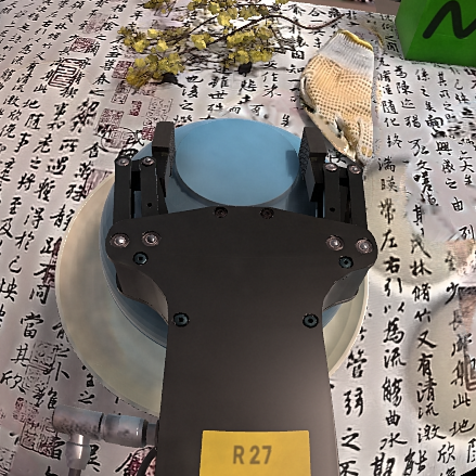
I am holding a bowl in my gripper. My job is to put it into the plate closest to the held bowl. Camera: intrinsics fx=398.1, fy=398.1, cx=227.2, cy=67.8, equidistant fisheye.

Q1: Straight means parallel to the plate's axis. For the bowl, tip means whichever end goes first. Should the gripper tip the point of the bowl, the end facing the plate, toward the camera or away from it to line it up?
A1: Away from it

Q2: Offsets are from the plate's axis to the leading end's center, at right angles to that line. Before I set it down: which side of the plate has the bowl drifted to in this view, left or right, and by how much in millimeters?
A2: Right, 11 millimeters

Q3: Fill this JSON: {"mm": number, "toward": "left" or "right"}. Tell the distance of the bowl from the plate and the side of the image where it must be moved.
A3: {"mm": 11, "toward": "left"}

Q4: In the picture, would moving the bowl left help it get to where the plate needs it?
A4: Yes

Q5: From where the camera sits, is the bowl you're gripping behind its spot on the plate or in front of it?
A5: Behind
